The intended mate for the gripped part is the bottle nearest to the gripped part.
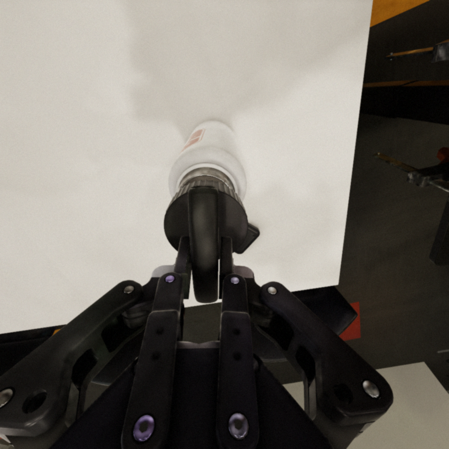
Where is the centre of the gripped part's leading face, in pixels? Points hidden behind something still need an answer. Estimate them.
(207, 215)

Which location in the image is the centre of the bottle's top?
(205, 201)

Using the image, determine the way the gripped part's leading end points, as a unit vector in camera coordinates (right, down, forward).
[-0.05, -0.51, 0.86]

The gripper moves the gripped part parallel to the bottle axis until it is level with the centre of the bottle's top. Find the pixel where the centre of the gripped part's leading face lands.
(208, 202)

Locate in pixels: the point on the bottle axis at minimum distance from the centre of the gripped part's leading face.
(203, 215)

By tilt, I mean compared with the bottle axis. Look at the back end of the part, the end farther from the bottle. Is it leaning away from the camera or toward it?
Toward it

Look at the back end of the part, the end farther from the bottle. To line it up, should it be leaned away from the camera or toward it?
Away

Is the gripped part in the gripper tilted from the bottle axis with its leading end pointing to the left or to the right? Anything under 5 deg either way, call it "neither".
neither
